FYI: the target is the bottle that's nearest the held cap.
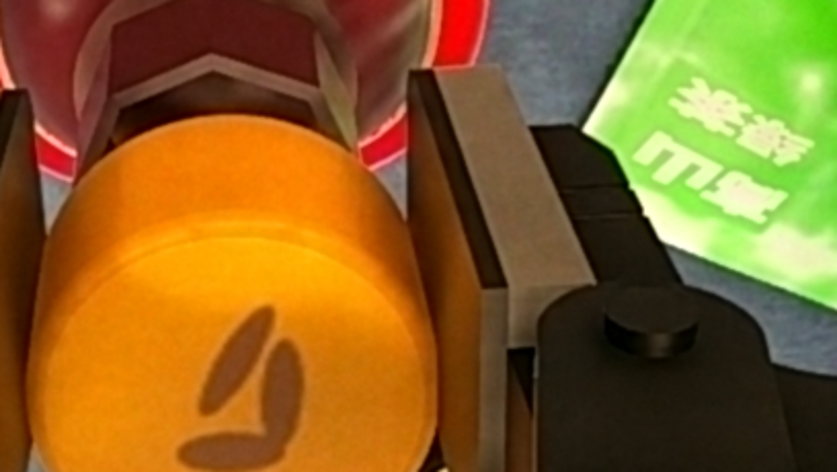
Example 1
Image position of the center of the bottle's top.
[218, 185]
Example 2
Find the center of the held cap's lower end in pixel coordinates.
[229, 287]
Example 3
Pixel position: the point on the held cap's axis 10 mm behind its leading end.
[232, 351]
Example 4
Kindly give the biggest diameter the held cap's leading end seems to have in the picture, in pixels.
378 px
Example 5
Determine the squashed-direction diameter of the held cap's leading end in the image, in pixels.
331 px
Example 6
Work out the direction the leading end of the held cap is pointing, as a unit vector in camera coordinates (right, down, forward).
[-0.04, -0.43, 0.90]
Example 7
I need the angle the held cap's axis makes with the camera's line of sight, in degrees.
28°
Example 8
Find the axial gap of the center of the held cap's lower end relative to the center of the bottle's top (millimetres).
12.7 mm
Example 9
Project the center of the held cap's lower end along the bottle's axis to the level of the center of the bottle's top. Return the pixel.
[226, 205]
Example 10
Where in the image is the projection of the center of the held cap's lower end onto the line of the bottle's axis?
[220, 266]
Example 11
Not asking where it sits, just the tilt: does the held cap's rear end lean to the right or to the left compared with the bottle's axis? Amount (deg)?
0°
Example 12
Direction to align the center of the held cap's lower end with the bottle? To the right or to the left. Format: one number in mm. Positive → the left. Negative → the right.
0.7
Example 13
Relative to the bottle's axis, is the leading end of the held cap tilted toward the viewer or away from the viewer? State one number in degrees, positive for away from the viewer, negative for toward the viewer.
6
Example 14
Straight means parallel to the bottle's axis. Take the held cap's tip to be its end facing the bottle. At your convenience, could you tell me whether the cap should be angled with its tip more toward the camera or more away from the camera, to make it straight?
Toward
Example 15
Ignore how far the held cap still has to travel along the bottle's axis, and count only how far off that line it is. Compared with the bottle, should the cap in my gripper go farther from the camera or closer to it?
It should go closer to the camera.
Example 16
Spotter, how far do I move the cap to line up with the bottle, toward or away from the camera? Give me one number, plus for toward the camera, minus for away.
+2.0 mm
